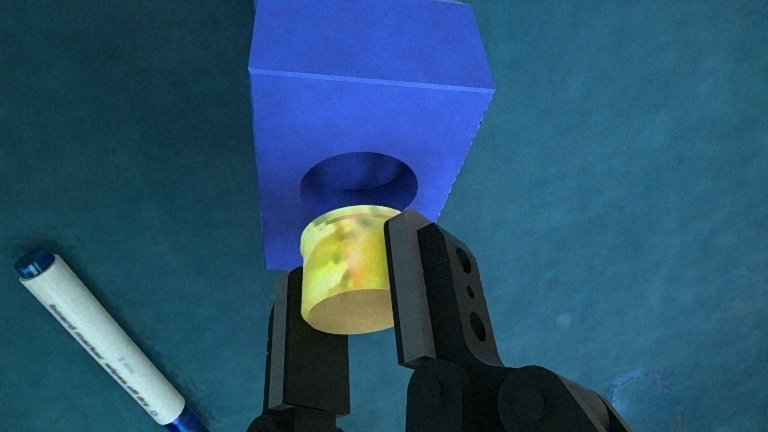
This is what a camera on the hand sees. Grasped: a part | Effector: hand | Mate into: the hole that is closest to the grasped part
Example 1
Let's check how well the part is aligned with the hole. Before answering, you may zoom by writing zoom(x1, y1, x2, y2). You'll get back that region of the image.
zoom(210, 100, 480, 370)
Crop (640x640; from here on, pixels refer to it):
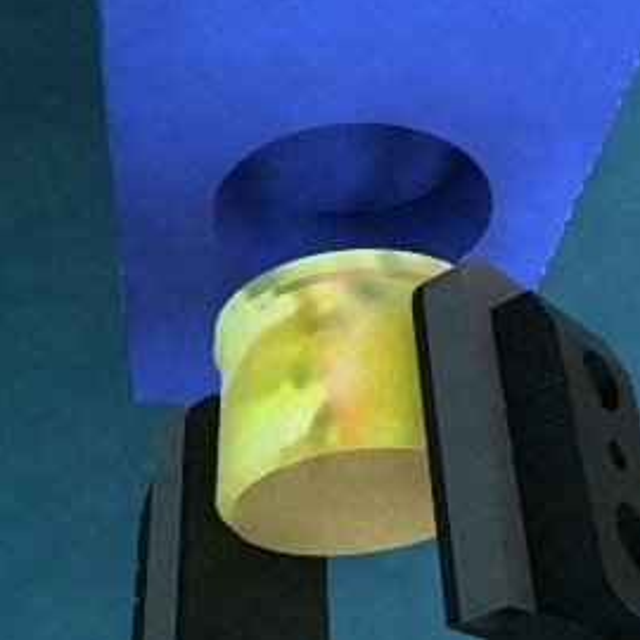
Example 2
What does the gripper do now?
Move the part 4 mm towards the camera. Then slide it straight in.
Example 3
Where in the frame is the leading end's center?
[355, 327]
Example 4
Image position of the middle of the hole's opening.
[353, 216]
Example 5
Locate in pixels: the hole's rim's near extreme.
[349, 121]
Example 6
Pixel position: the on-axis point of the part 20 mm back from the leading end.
[364, 482]
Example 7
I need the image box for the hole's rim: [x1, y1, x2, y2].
[211, 123, 493, 293]
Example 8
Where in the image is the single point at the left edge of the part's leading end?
[214, 335]
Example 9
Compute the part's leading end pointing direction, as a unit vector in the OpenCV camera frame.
[-0.08, -0.82, 0.56]
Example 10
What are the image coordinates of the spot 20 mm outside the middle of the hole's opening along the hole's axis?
[360, 356]
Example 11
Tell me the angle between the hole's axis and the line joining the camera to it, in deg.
53 degrees
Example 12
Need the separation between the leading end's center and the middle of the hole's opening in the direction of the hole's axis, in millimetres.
14 mm
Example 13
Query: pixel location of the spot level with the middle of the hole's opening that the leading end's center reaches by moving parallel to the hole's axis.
[350, 234]
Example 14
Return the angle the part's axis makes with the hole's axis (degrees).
1 degree
